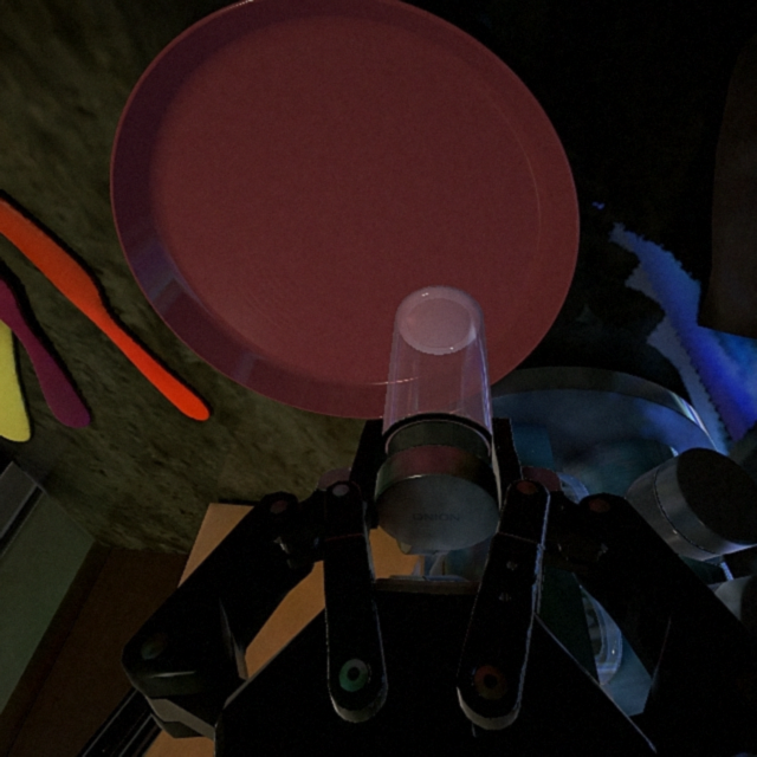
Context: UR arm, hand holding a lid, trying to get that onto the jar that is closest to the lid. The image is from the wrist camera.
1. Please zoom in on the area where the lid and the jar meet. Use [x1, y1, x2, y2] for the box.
[350, 420, 540, 610]
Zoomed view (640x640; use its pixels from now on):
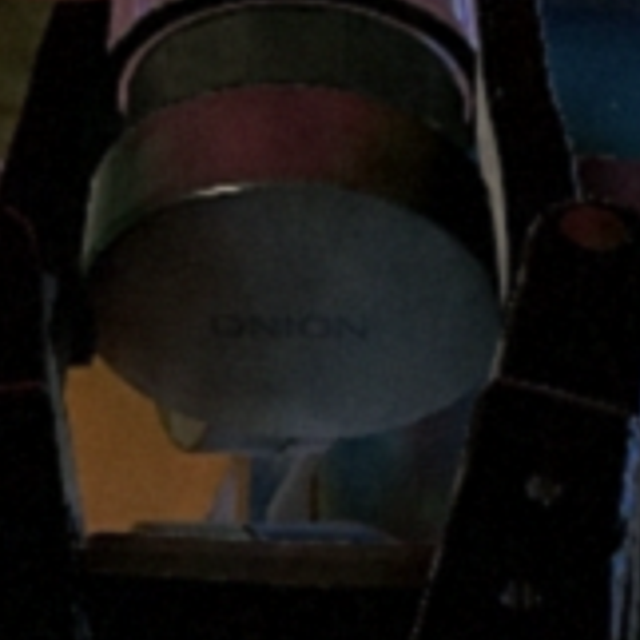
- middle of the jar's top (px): (291, 181)
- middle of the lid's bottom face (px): (289, 223)
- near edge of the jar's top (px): (292, 77)
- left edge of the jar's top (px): (117, 175)
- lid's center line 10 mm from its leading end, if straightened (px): (288, 308)
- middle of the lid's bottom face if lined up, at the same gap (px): (290, 207)
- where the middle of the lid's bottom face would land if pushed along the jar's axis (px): (289, 197)
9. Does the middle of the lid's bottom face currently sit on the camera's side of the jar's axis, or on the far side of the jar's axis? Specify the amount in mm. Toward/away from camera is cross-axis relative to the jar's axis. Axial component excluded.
far side, 3.1 mm
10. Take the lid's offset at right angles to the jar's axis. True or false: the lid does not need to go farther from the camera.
True
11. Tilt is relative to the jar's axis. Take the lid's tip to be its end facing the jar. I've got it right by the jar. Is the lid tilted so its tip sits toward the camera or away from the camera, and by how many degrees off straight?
Tip away from the camera, 7°
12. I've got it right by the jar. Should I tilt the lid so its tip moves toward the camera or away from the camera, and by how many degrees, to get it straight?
Tip toward the camera, 7°
